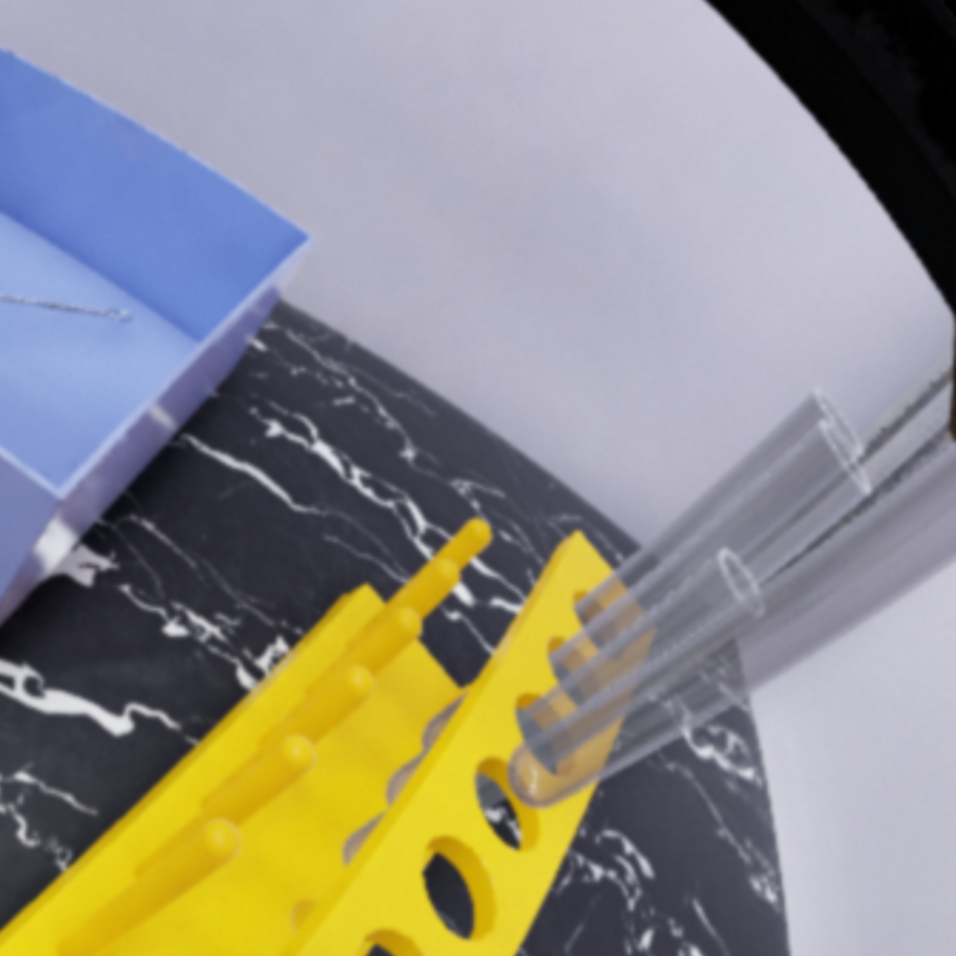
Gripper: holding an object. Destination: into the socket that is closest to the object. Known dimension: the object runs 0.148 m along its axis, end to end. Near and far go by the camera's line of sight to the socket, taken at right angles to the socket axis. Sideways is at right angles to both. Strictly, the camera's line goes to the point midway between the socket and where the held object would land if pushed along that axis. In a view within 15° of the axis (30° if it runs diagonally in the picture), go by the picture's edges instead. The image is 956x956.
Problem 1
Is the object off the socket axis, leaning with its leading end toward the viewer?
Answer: Yes
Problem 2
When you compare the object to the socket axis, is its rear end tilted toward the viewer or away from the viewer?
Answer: Away
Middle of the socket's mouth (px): (509, 803)
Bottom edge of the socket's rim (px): (533, 848)
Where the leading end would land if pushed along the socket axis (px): (510, 790)
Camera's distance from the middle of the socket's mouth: 25.6 cm
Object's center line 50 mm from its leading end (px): (688, 684)
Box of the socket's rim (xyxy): [475, 757, 541, 851]
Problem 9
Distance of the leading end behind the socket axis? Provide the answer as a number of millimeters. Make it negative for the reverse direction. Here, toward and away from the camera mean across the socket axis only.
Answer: 2.9
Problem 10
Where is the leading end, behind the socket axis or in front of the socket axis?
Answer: Behind
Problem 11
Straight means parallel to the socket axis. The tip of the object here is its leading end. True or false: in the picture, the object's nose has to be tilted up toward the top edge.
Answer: False
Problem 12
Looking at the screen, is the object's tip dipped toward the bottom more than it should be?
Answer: No
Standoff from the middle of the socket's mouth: 1.7 mm
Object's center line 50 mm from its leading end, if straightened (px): (677, 672)
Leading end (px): (515, 787)
